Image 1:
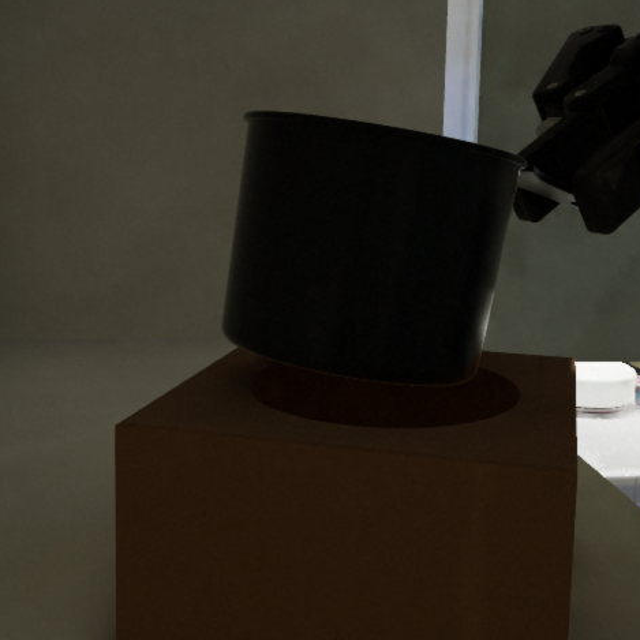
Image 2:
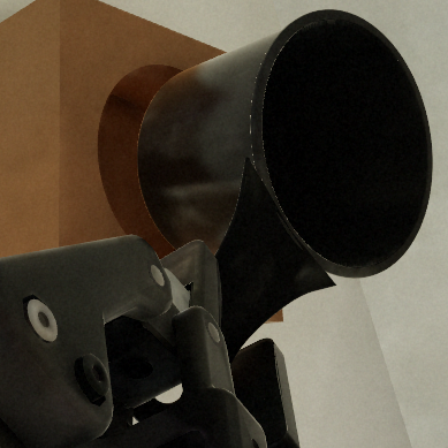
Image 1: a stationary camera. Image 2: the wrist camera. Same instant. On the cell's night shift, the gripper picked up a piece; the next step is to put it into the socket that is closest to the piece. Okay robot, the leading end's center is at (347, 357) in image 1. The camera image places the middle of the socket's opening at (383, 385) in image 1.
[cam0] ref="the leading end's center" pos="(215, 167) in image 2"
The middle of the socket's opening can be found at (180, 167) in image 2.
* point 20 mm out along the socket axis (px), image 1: (385, 313)
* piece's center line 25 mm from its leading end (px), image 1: (362, 267)
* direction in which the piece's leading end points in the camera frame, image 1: [-0.17, 0.98, 0.04]
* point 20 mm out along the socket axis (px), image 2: (223, 154)
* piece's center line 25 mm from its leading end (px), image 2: (265, 158)
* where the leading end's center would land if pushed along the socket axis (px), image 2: (200, 172)
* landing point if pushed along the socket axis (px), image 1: (346, 382)
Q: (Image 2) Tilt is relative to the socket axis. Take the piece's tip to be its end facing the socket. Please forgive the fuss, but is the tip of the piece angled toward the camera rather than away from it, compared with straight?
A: No
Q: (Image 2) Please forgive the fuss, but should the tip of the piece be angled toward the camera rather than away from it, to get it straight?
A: Yes
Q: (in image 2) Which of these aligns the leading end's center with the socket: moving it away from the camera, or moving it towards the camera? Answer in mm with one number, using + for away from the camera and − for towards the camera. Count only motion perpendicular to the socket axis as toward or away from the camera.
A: -10
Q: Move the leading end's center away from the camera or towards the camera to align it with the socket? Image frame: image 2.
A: towards
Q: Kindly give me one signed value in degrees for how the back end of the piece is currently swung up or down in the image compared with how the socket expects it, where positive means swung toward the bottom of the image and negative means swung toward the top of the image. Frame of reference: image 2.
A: +3.7°
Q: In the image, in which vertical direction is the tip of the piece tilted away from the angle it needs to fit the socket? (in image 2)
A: Up
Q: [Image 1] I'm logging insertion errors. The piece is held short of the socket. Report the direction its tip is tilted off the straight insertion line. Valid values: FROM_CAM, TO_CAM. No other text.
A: TO_CAM
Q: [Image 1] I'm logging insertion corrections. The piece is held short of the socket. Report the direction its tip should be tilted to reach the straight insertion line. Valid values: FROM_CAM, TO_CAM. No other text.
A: FROM_CAM
